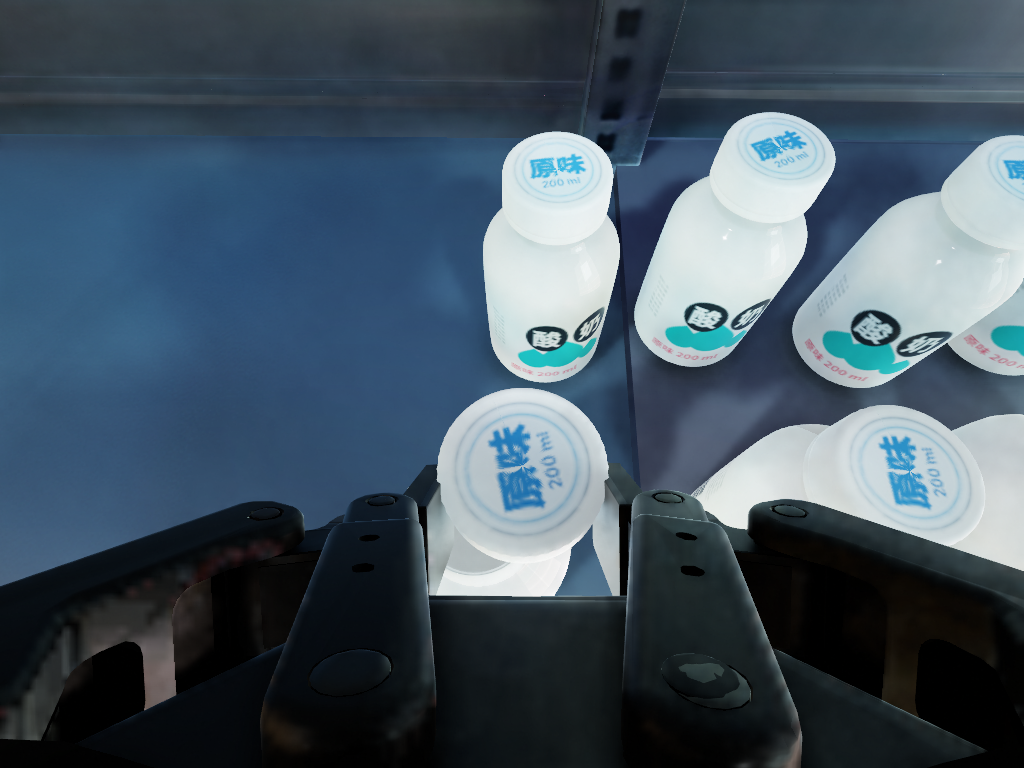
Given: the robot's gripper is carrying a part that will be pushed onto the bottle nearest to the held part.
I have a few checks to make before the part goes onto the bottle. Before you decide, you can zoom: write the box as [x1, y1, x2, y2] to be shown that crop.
[330, 310, 710, 690]
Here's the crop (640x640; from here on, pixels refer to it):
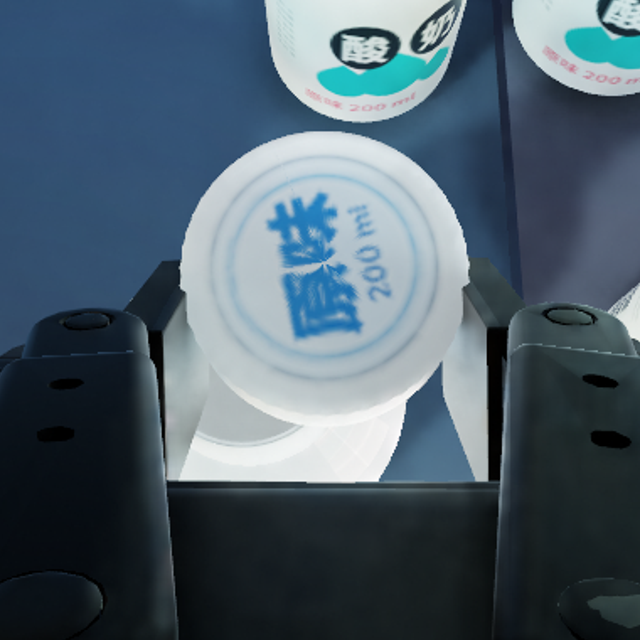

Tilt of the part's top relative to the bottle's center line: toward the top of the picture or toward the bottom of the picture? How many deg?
1.7 degrees down

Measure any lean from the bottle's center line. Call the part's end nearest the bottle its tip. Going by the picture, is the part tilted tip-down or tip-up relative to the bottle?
tip-up

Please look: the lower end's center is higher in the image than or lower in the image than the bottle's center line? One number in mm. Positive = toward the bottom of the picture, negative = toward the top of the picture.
-6.3

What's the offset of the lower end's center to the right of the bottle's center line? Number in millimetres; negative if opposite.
12.5

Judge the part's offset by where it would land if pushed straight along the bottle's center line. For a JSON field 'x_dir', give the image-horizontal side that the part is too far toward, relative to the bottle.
right
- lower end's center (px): (324, 288)
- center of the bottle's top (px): (245, 341)
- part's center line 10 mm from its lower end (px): (324, 273)
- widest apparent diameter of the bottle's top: 216 px
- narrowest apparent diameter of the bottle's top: 208 px
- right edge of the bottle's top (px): (351, 341)
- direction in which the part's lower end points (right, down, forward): [0.02, 0.38, 0.93]

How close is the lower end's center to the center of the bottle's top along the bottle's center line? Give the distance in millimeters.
Can't tell exactly when looking along the axis: roughly 0 to 13 mm. A look from the side would help.
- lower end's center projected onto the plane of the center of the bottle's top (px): (323, 301)
